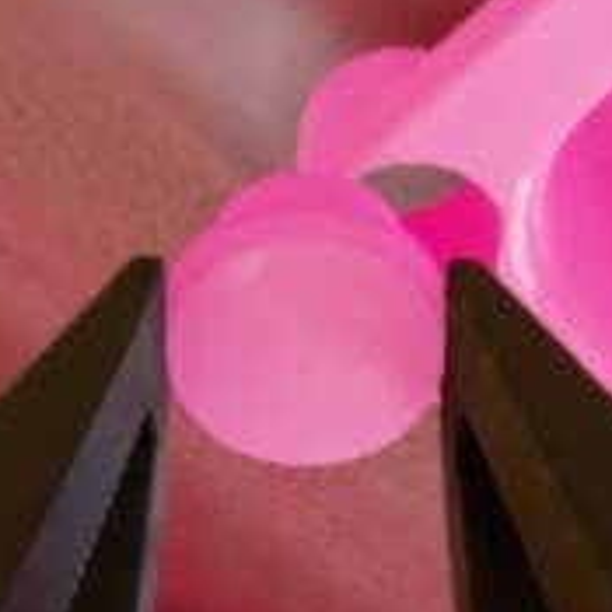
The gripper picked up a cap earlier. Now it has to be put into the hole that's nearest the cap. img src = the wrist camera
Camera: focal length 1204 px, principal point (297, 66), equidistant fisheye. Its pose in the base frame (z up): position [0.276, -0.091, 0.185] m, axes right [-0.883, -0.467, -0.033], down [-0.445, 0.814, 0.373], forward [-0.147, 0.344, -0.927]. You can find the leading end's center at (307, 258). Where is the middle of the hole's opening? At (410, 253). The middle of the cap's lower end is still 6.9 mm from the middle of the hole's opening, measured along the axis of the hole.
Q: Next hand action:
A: Move the cap 11.7 mm to the right and 3.9 mm away from the viewer. Then push it straight in.
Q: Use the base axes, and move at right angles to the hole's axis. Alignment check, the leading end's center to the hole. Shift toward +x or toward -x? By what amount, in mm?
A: 12.1 mm -x
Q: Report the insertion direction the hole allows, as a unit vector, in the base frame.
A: [0.00, 0.00, -1.00]
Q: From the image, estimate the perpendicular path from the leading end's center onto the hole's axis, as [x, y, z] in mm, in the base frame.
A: [-12.1, -2.6, 0.0]
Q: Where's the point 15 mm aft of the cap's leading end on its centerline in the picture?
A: (305, 332)
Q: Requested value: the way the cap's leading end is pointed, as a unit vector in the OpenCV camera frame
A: [0.02, -0.36, 0.93]
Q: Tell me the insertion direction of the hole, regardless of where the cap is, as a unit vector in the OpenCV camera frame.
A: [0.03, -0.37, 0.93]
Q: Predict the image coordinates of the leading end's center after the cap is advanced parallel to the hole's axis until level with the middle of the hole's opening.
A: (309, 227)
